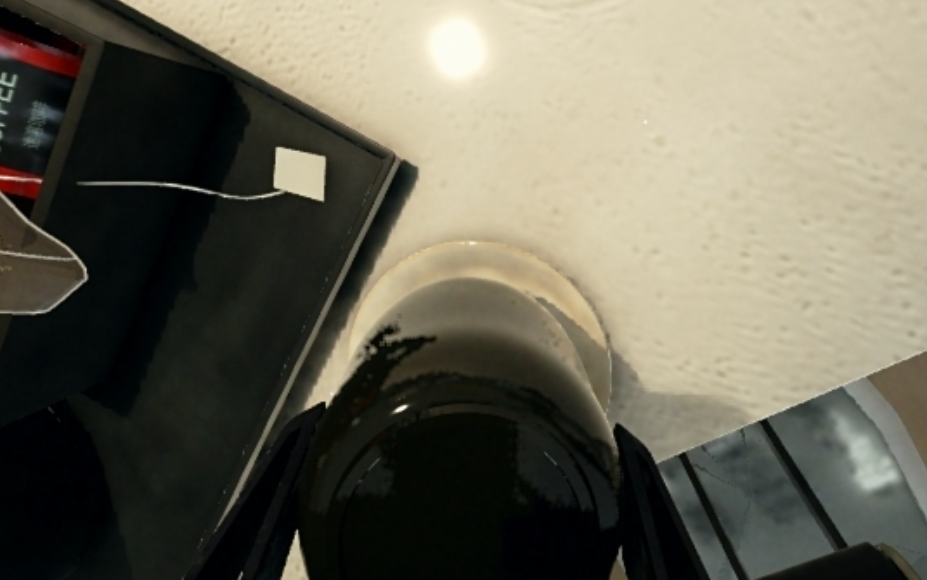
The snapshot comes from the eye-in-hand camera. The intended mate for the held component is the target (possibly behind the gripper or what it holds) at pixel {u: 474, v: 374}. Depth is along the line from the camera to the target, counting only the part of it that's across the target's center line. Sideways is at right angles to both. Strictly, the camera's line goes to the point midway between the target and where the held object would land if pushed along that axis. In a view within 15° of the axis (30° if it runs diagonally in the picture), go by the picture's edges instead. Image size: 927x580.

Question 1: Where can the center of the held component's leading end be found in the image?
[466, 385]

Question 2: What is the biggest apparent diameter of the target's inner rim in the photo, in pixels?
252

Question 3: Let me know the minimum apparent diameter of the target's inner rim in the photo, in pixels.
232

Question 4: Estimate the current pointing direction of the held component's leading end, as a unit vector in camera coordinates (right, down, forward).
[-0.06, -0.03, 1.00]

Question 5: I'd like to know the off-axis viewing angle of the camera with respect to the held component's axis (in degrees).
20

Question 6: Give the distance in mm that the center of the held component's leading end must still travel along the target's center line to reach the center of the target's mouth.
14 mm

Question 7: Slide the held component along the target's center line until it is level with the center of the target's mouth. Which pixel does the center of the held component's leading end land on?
[473, 371]

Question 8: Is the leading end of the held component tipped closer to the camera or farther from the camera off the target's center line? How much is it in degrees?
9 degrees farther

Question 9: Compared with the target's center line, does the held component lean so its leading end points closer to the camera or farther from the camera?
farther
